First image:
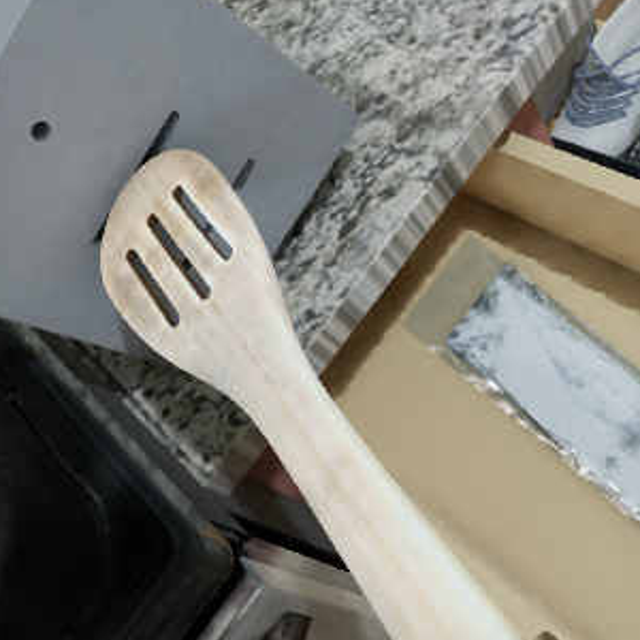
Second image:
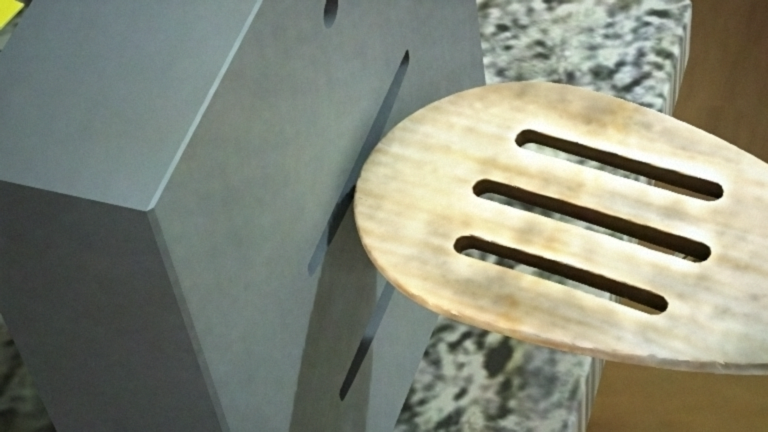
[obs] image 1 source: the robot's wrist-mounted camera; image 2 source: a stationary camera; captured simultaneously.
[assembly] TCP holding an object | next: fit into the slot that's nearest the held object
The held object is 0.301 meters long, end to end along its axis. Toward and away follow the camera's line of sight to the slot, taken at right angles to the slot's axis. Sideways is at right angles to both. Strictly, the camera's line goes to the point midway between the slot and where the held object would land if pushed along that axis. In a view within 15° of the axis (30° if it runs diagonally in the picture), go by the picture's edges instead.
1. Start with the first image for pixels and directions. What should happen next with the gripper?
Tilt the object's tail end 8° up in the image, pivoting on its leading end. Move the object 3.3 mm up in the image and 3.9 mm away from the camera. Then slide it straight in.
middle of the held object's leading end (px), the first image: (129, 184)
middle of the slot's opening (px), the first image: (138, 180)
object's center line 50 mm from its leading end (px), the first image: (182, 262)
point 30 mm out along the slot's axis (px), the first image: (178, 216)
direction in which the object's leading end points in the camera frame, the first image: [-0.45, -0.59, 0.67]
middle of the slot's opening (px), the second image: (361, 163)
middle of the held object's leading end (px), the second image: (369, 160)
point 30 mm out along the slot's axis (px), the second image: (507, 192)
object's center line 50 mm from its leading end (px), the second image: (608, 227)
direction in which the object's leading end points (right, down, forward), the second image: [-0.88, -0.26, 0.41]
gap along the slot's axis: 3.0 mm
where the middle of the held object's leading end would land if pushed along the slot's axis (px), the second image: (354, 157)
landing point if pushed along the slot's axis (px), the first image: (125, 181)
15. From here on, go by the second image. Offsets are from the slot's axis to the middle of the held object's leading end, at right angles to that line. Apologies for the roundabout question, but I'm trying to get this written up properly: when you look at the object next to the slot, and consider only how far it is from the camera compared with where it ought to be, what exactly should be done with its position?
Move it farther from the camera
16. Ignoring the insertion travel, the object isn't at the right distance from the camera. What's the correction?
Move it farther from the camera.
